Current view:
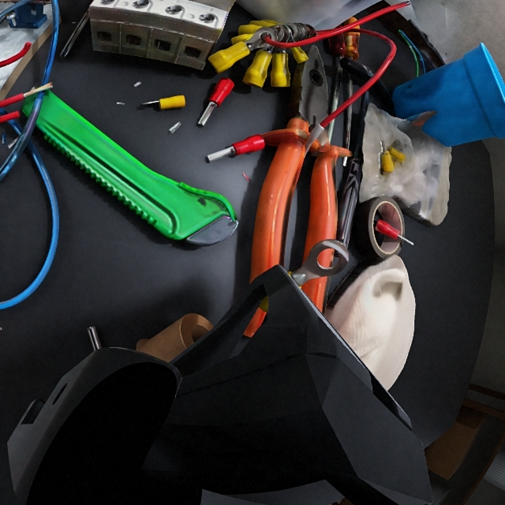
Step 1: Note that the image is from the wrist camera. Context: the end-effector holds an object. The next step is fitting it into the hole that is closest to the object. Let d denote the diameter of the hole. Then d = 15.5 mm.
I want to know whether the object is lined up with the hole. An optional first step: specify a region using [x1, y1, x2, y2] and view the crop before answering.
[140, 230, 330, 420]
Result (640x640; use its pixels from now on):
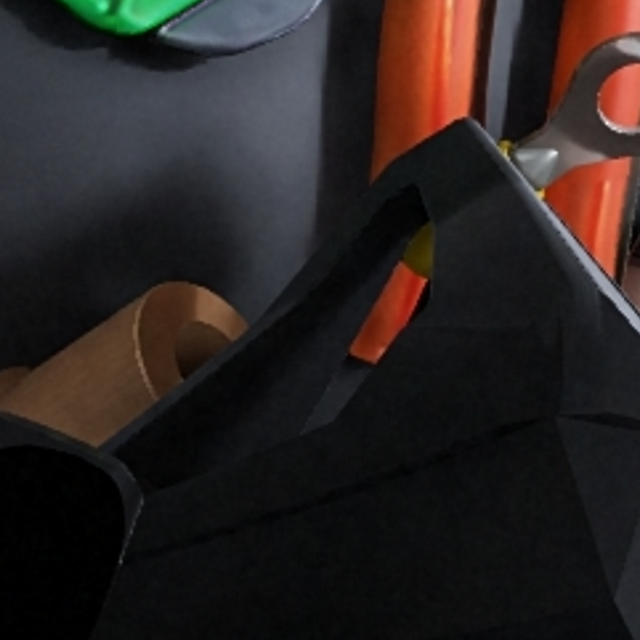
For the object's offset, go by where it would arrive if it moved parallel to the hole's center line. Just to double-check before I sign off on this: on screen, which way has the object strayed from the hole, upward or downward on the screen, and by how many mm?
Upward, 1 mm
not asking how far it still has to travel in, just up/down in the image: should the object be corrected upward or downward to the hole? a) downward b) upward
a
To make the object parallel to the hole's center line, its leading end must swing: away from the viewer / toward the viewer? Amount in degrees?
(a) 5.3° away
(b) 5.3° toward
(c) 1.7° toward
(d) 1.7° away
b
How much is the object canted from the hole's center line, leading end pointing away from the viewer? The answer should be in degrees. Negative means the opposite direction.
5.3
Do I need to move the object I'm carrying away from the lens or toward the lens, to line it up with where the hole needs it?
I need to move it toward the lens.
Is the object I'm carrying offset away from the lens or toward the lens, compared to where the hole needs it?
It's offset away from the lens.
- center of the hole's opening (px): (215, 369)
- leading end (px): (410, 240)
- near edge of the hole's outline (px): (186, 386)
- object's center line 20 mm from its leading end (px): (530, 165)
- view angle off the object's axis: 64.1°
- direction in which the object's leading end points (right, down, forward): [-0.75, 0.55, 0.37]
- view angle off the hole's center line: 54.1°
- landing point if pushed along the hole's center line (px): (244, 344)
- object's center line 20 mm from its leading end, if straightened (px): (532, 161)
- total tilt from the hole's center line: 5.4°
